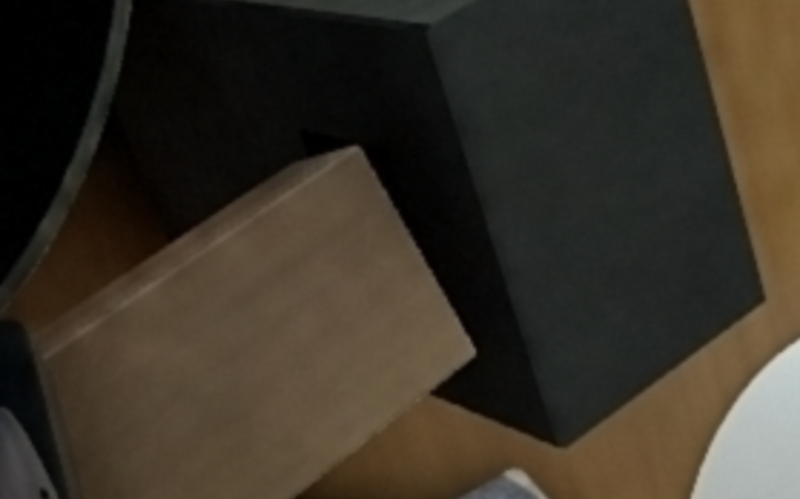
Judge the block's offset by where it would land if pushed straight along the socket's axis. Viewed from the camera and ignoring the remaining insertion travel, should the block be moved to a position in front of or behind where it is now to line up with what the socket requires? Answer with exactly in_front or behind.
behind

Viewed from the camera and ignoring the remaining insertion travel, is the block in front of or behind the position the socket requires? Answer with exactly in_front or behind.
in_front

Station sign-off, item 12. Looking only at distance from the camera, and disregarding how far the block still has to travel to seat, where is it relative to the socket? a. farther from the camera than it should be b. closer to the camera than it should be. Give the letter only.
b

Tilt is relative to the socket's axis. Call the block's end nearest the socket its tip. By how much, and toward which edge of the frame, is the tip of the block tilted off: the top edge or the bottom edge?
3° toward the top edge

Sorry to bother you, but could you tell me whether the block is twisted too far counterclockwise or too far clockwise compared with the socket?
Counterclockwise

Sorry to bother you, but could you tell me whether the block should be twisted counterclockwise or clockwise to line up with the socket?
Clockwise
